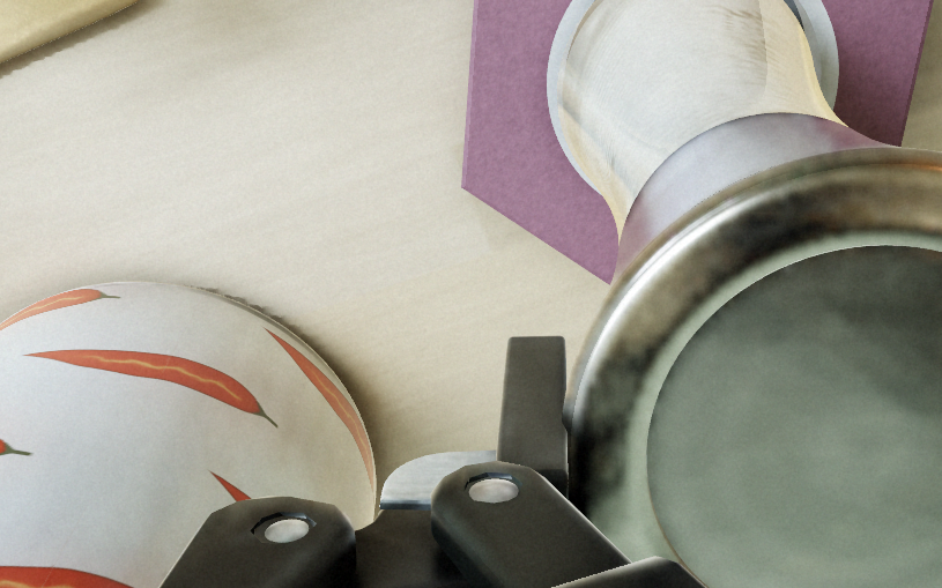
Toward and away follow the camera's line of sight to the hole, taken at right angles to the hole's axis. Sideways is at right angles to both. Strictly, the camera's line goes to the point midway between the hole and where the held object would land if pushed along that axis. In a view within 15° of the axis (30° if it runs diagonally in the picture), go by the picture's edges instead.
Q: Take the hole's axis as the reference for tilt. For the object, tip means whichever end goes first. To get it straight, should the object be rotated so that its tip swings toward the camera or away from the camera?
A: Toward the camera
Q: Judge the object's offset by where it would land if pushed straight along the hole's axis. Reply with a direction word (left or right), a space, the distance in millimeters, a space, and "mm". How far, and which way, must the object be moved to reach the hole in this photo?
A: right 3 mm
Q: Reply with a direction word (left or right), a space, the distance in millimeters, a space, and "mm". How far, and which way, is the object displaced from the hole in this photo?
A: left 3 mm
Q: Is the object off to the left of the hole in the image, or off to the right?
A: It's off to the left.
